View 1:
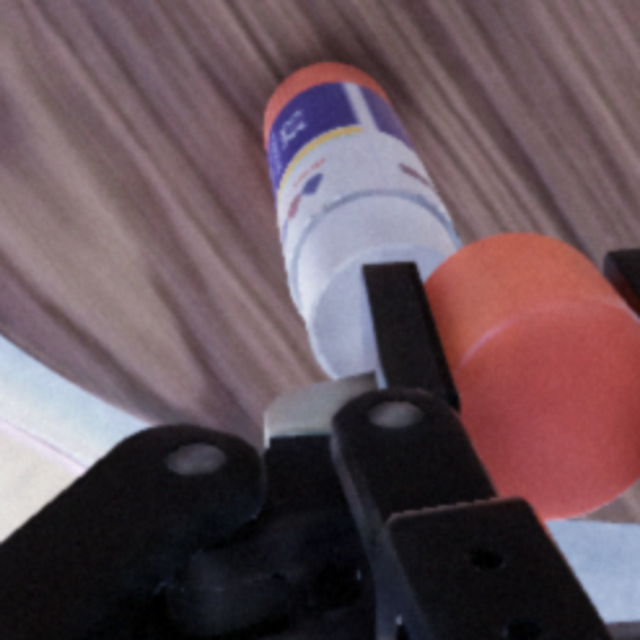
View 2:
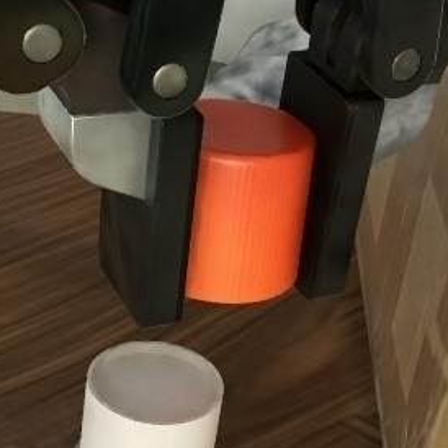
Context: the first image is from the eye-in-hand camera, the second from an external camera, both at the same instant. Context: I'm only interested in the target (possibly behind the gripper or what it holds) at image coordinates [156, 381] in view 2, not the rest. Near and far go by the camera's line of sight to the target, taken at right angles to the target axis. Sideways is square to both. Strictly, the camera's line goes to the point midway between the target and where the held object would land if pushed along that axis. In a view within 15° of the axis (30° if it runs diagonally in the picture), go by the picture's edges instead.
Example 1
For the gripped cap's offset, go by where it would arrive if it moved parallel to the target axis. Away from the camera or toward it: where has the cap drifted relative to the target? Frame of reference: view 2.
Away from it
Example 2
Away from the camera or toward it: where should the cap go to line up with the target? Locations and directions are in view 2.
Toward it
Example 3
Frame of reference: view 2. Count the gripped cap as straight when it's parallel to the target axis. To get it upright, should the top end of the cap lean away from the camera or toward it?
toward
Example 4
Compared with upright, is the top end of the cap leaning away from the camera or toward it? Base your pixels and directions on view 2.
away
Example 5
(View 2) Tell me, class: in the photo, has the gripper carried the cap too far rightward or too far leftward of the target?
It has carried it too far rightward.
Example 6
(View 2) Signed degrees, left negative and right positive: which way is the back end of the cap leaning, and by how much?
-3°
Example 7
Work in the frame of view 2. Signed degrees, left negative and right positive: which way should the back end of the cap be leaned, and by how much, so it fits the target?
+3°
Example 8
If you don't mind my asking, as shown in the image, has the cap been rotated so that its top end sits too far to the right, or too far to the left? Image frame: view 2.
Its top end sits 3° too far to the left.
